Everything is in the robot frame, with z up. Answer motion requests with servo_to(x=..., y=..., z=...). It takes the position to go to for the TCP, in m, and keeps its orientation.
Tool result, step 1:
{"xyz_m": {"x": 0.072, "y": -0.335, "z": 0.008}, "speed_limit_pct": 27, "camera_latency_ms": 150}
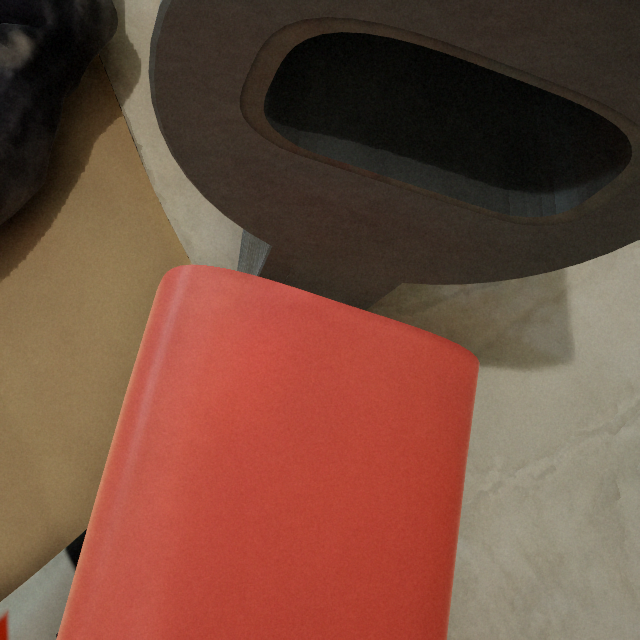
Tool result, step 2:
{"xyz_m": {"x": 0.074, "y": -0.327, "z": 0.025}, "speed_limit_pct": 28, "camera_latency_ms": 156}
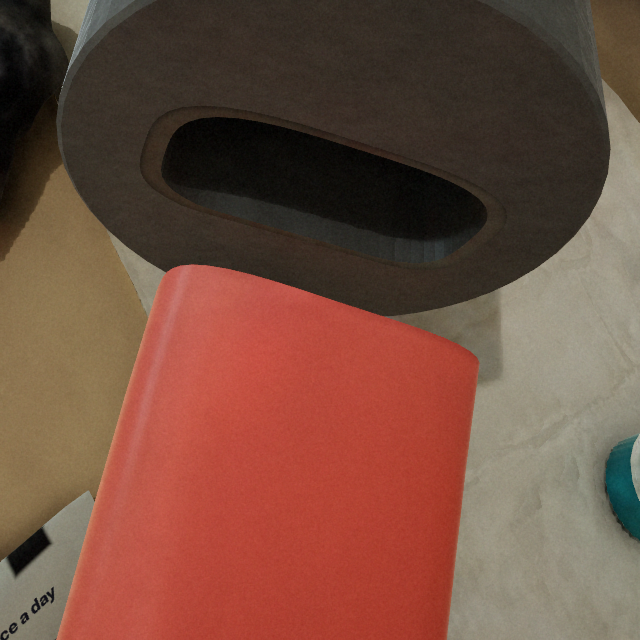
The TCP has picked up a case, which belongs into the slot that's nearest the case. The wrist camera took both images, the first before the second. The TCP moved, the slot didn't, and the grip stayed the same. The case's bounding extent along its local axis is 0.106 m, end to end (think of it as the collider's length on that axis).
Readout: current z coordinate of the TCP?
0.025

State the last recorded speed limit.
28%

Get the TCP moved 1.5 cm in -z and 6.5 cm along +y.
servo_to(x=0.074, y=-0.262, z=0.010)

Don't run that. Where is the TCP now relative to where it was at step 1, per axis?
{"x": 0.002, "y": 0.008, "z": 0.017}
